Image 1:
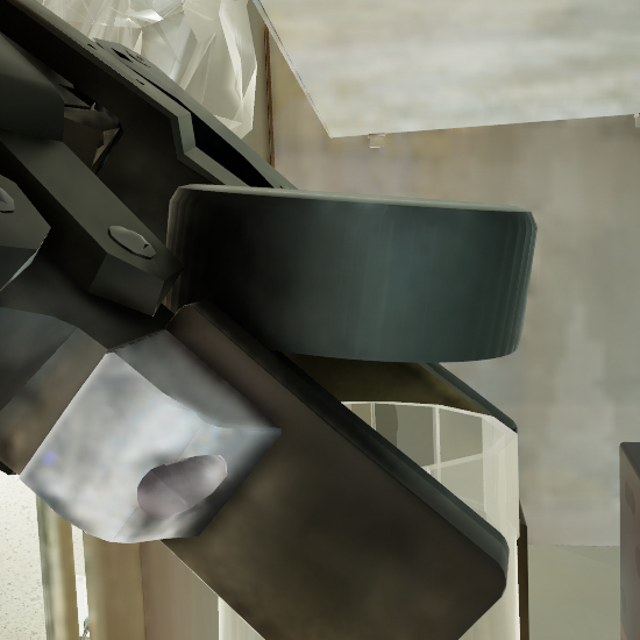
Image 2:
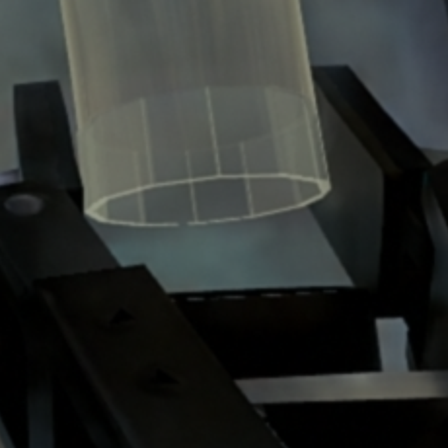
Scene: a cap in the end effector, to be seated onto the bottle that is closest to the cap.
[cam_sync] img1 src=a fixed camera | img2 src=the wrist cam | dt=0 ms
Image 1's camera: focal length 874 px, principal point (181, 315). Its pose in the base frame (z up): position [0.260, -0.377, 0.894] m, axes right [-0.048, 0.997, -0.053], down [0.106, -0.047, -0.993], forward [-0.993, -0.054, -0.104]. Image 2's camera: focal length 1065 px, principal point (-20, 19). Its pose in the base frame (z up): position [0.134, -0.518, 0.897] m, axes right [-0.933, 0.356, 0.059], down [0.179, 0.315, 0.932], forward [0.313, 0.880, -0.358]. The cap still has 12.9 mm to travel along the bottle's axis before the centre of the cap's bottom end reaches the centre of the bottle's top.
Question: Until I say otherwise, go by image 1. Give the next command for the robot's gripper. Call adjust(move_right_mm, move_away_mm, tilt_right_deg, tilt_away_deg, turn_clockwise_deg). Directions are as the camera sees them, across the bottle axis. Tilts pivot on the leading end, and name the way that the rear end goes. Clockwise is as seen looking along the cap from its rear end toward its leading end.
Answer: adjust(2.4, 0.4, -8, 2, 0)
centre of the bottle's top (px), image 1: (358, 430)
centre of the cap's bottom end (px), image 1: (334, 325)
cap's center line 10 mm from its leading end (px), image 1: (342, 241)
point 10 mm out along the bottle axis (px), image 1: (355, 348)
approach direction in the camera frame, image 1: [0.05, 0.99, 0.10]
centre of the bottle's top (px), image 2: (206, 203)
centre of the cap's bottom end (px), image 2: (215, 292)
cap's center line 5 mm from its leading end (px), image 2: (219, 330)
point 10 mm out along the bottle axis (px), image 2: (216, 273)
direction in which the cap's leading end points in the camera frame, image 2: [-0.05, -0.97, 0.23]
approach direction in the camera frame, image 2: [-0.06, -0.93, 0.36]
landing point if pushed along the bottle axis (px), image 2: (202, 200)
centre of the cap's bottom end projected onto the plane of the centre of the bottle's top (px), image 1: (338, 431)
